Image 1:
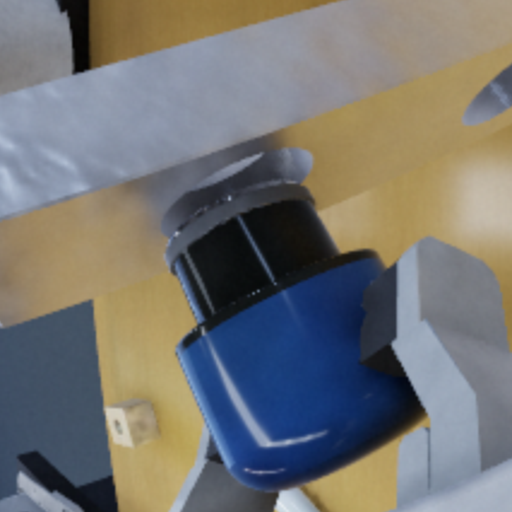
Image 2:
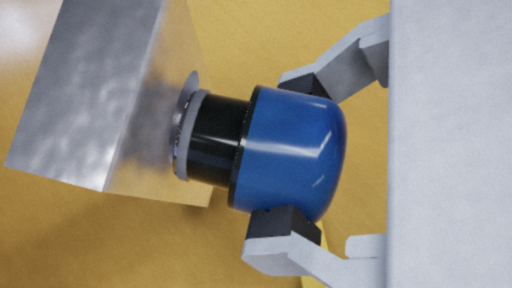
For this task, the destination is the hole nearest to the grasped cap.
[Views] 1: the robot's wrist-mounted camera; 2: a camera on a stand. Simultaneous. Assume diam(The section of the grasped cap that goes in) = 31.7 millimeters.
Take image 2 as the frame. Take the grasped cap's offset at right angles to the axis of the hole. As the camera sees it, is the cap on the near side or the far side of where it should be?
the near side

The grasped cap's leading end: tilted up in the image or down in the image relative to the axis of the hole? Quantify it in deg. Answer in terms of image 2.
1° down
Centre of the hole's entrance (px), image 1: (238, 197)
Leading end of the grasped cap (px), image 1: (234, 220)
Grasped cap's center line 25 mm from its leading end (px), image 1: (291, 331)
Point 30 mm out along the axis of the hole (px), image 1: (311, 334)
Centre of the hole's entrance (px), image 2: (184, 117)
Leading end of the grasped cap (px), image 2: (186, 133)
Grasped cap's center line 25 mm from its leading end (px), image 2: (258, 150)
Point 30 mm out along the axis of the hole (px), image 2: (269, 138)
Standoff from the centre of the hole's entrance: 2 mm
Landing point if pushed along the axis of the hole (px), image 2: (179, 131)
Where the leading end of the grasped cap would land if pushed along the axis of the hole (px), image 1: (230, 211)
